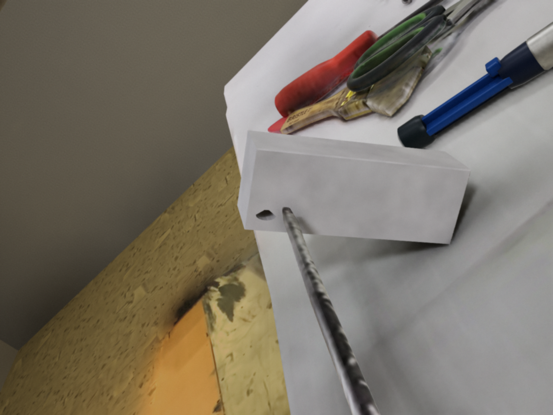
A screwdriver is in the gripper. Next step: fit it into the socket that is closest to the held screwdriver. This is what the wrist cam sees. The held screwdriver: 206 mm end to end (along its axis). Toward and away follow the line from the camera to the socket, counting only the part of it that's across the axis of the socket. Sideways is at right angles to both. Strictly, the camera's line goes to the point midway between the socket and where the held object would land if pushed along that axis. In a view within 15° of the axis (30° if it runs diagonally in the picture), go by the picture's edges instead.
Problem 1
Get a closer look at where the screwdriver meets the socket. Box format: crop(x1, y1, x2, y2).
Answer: crop(230, 140, 330, 240)
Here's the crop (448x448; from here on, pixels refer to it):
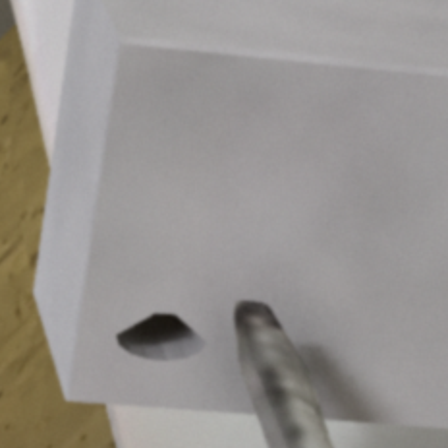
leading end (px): (250, 305)
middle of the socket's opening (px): (161, 337)
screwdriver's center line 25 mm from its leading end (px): (296, 429)
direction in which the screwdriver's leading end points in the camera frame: [-0.12, -0.37, 0.92]
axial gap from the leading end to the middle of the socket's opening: 10.2 mm
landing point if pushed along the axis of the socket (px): (228, 260)
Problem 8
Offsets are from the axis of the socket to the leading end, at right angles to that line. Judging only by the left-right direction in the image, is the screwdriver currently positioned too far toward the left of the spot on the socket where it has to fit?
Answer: No
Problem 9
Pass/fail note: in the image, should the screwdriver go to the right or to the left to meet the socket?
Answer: To the left
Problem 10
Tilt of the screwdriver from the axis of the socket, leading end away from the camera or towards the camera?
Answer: away
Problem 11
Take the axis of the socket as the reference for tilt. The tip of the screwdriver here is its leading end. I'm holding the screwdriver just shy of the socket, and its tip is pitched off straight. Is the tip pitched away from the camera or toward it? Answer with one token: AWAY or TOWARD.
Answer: AWAY
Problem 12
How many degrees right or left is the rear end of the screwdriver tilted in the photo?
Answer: 2° left.
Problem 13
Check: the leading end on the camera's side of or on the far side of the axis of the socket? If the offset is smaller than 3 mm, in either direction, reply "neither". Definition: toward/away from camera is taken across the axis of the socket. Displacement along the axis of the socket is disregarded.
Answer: camera's side
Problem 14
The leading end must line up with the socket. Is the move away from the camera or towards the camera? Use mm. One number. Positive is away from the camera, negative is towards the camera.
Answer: 4.1
